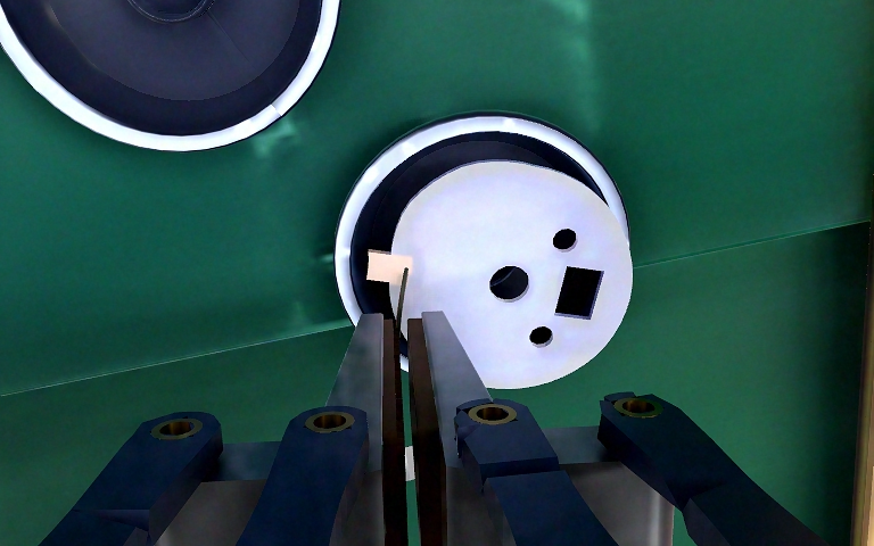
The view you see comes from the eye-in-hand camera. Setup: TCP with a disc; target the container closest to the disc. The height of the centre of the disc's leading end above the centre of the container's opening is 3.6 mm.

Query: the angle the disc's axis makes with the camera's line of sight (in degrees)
26

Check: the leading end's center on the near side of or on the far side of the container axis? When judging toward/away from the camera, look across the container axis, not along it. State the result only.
far side

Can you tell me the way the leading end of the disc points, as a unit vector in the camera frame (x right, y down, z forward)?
[-0.07, -0.41, 0.91]

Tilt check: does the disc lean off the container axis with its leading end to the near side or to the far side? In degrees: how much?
1° to the far side

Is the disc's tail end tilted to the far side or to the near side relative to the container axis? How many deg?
1° to the near side

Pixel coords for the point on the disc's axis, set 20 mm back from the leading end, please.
(513, 324)

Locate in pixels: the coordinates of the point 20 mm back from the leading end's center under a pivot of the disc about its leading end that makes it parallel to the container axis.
(515, 325)

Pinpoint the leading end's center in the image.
(499, 282)

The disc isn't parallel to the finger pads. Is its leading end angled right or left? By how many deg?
0°

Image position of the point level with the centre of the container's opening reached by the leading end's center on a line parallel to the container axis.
(496, 275)

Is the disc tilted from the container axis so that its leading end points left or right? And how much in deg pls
0°
